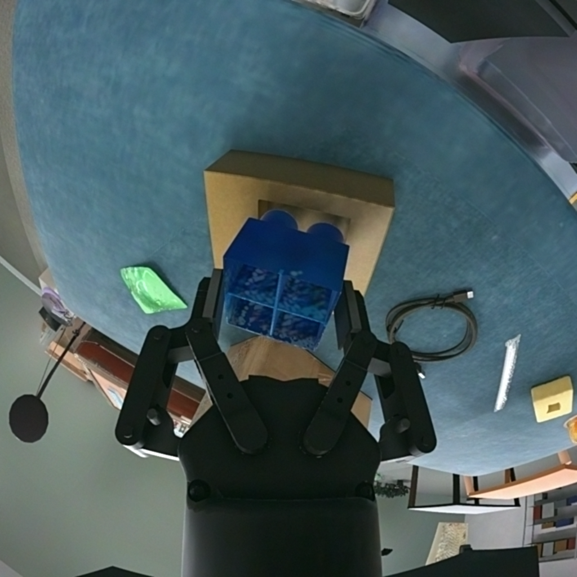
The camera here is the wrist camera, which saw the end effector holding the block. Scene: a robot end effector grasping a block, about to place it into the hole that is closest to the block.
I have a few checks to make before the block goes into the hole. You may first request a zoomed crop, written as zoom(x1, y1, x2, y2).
zoom(190, 140, 400, 350)
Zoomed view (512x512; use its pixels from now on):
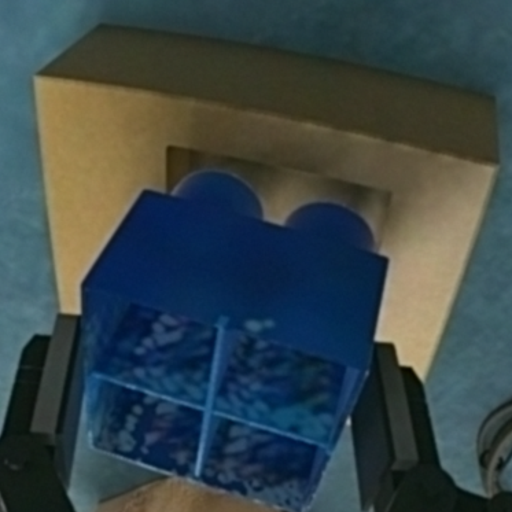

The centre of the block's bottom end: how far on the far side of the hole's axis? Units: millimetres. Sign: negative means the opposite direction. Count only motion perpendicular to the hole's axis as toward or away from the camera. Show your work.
Leading end at [265, 263], hole at [266, 258]
Gap along the axis ≈ 10.5 mm
Pushed straight in, it lands at [274, 242]
Its miss has a component of 16.9 px toward the camera
Scale that way ≈ 2.52 px/mm
Offset = 16.9 / 2.52 = 6.7 mm
Final answer: -6.7

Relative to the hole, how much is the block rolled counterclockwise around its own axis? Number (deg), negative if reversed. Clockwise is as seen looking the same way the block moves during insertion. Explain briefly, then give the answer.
Across its leading end, its midline runs from [173, 237] to [359, 290]
Matched to the hole, that would run from [173, 242] to [361, 285]
So it's rolled about 4° clockwise
Final answer: -4
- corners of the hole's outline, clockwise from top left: [165, 144], [393, 192], [352, 358], [165, 312]
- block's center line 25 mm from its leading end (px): [243, 319]
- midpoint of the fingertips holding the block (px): [224, 352]
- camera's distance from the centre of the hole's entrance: 22.4 cm
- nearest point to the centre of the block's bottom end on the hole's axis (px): [258, 278]
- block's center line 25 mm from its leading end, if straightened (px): [242, 318]
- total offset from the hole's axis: 6.7 mm
